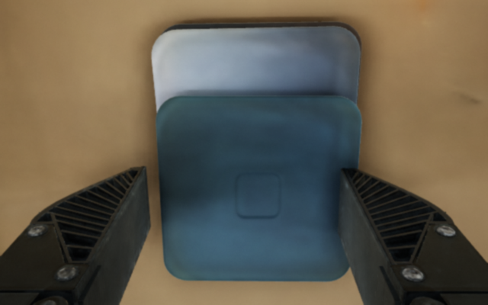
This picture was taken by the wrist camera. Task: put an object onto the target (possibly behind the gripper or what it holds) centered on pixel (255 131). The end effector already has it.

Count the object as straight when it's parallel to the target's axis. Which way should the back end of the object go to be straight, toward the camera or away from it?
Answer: Away from the camera, by 5°.
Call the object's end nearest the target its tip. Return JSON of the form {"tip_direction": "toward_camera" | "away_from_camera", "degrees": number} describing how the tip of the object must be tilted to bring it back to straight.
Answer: {"tip_direction": "toward_camera", "degrees": 5}
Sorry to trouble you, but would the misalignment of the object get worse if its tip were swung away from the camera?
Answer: Yes
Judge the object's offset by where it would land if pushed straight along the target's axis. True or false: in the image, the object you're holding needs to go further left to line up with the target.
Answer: True
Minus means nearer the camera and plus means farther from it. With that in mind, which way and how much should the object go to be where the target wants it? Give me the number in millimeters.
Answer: -23 mm
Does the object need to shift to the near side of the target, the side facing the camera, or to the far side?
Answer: near
